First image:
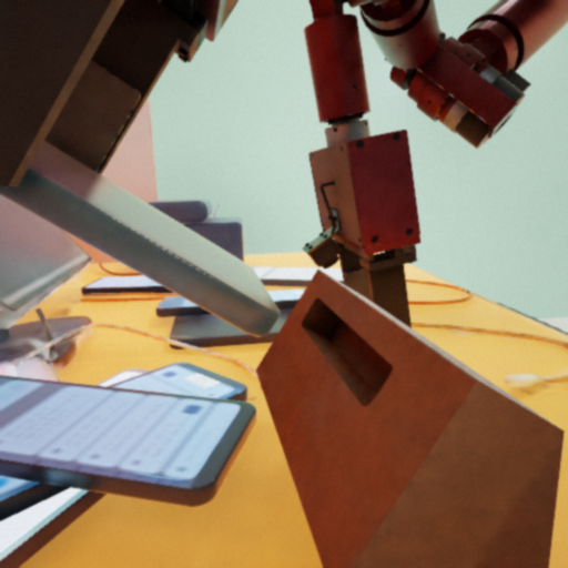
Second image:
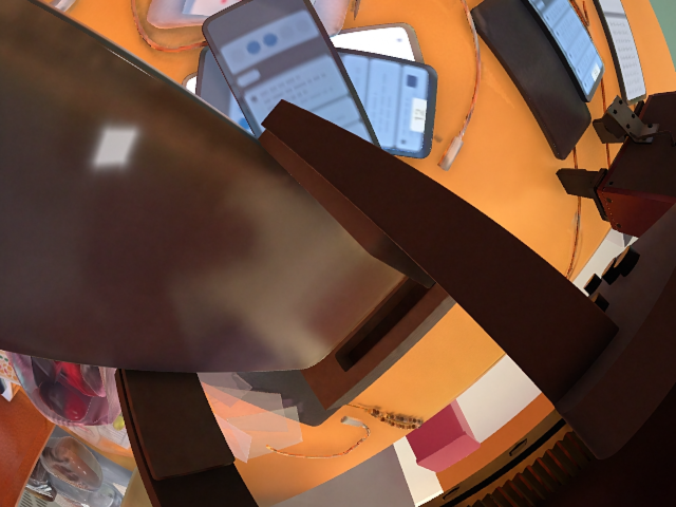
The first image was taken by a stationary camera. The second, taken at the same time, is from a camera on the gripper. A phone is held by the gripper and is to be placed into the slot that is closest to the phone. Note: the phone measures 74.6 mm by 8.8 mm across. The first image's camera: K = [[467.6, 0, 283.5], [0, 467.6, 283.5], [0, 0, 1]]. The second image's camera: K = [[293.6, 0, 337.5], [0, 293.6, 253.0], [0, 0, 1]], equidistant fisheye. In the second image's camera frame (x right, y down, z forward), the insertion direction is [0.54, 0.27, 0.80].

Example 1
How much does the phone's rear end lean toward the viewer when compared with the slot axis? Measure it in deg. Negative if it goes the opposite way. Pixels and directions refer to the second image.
+1

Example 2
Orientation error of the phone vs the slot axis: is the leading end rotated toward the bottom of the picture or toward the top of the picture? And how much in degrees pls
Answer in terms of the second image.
up, 1 degree

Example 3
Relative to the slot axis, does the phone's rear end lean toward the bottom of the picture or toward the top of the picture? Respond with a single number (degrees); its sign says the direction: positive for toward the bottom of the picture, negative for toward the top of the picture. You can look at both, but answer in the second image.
+1

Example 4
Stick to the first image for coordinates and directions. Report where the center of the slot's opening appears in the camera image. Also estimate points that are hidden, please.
(336, 340)

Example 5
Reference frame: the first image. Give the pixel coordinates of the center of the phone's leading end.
(259, 298)

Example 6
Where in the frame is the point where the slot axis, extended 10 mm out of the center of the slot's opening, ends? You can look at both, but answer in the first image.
(312, 327)

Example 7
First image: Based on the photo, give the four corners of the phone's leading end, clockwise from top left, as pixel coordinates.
(254, 268), (285, 315), (267, 342), (243, 286)

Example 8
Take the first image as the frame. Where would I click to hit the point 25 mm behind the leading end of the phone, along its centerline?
(194, 259)

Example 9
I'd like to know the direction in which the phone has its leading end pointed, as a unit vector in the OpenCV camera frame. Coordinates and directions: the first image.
[0.82, 0.50, 0.27]

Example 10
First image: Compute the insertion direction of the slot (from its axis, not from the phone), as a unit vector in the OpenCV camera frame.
[0.83, 0.48, 0.27]

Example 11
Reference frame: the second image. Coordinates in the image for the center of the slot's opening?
(384, 319)

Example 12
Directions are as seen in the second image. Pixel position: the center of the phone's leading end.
(357, 314)

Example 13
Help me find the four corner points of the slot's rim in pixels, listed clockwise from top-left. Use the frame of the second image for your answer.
(424, 260), (441, 276), (345, 372), (332, 355)

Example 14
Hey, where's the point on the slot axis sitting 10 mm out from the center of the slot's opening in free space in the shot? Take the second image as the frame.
(376, 318)

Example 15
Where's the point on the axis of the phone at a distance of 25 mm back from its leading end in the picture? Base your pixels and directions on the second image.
(328, 309)

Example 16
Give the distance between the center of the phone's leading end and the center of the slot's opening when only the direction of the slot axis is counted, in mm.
31.6 mm

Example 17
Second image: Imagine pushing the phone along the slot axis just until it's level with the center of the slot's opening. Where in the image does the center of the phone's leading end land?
(384, 319)

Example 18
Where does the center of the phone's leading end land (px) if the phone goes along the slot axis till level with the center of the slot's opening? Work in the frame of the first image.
(336, 340)
